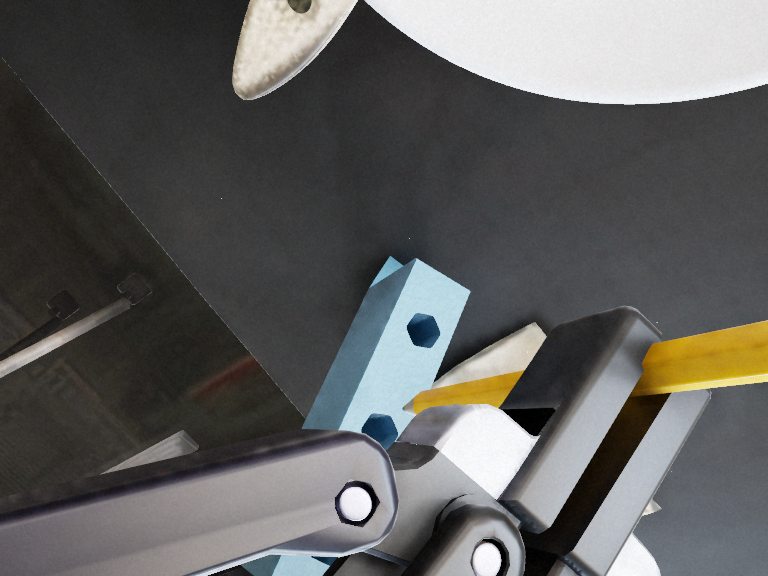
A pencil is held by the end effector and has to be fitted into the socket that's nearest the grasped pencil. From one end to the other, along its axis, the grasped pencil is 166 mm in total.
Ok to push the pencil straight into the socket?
No. Shift the pencil 6 mm toward the bottom of the picture. Then slide it straight in.
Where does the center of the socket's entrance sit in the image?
(379, 432)
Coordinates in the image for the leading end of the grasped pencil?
(403, 408)
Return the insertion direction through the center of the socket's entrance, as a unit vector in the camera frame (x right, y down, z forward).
[-0.37, 0.23, 0.90]
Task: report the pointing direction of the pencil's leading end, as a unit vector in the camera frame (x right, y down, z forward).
[-0.39, 0.23, 0.89]
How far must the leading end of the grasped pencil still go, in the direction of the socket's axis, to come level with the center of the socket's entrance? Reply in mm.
21 mm
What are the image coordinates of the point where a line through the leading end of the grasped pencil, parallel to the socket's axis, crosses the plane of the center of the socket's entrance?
(375, 413)
